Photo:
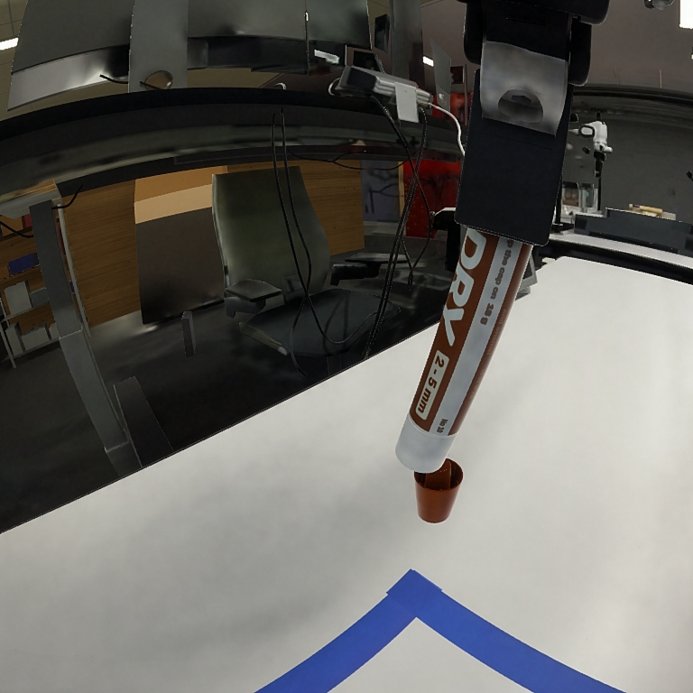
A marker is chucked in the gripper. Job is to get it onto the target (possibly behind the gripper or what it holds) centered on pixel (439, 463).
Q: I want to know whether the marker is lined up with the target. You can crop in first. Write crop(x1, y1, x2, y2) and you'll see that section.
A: crop(340, 370, 470, 500)
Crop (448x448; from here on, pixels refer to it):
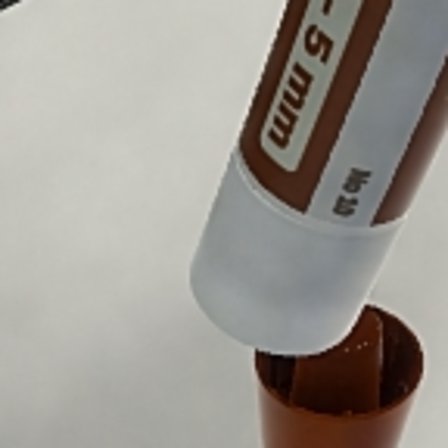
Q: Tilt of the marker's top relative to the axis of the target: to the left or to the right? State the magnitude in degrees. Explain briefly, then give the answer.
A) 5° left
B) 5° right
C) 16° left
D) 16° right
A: Bottom at (272, 291)
30 mm back along its center line: (375, 50)
If it were straight, that would be at (282, 36)
The difference has a component of 93.3 px to the right
At about 11.39 px/mm, that's 93.3 / 11.39 = 8.2 mm
Its top leans asin(8.2 / 30) = 16° that way, so its bottom points to the left
So: D
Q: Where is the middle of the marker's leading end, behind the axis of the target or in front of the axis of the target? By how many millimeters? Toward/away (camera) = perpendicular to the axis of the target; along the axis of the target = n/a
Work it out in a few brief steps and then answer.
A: Bottom at (272, 291), target at (343, 323)
Gap along the axis ≈ 9.2 mm
Pushed straight on, it lands at (268, 355)
Its miss has a component of 35.7 px toward the viewer
Scale that way ≈ 6.51 px/mm
Offset = 35.7 / 6.51 = 5.5 mm
So: 5.5 mm in front
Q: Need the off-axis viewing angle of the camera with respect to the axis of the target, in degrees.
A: 46
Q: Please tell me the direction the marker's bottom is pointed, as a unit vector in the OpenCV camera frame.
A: [-0.19, 0.87, 0.47]
